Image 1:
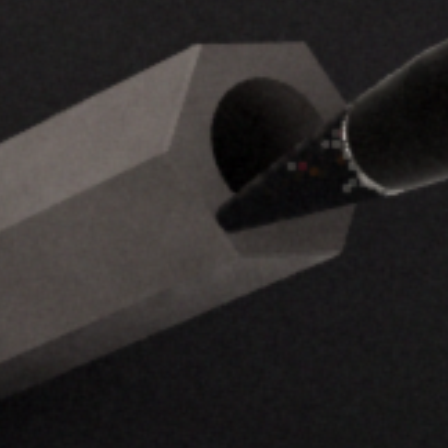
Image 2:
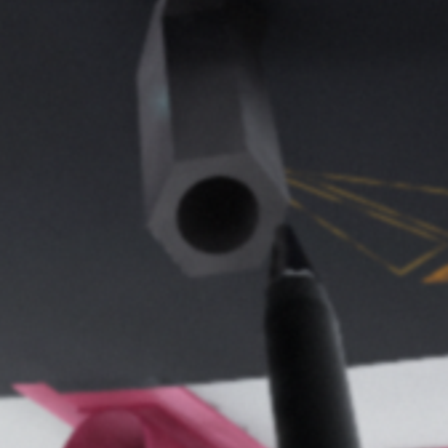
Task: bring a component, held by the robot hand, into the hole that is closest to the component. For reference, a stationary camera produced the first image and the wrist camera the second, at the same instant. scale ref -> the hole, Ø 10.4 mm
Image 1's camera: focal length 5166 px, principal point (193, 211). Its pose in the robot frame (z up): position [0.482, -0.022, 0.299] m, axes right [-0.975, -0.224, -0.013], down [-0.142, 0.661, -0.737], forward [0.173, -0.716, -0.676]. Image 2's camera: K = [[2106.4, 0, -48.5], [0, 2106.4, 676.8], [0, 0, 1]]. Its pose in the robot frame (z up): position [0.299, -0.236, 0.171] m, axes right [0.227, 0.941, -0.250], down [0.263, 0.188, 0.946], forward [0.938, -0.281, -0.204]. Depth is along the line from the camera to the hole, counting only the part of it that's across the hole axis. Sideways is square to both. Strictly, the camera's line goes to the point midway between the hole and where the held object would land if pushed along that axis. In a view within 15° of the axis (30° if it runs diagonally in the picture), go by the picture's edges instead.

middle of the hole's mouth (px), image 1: (272, 147)
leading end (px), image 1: (227, 218)
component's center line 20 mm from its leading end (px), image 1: (388, 140)
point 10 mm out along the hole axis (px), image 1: (351, 110)
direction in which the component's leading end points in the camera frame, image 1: [-0.54, 0.26, 0.80]
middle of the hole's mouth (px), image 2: (217, 215)
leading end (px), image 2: (283, 231)
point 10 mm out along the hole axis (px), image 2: (221, 247)
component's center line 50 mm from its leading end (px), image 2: (314, 422)
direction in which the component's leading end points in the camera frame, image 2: [0.06, -0.58, 0.81]
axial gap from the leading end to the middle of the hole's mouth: 1.8 mm
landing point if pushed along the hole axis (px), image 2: (282, 226)
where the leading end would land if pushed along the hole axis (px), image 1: (214, 224)

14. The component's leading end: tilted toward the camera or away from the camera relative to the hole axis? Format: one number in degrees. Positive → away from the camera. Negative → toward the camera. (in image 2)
-1

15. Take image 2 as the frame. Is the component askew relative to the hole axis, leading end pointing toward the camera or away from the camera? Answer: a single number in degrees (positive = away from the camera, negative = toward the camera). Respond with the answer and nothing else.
-1

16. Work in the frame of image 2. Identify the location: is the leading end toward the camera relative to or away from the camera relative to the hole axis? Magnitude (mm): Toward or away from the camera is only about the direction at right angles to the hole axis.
away, 3.0 mm

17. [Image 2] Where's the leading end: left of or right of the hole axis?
right

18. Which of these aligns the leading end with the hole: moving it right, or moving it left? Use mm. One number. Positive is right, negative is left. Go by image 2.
-7.7
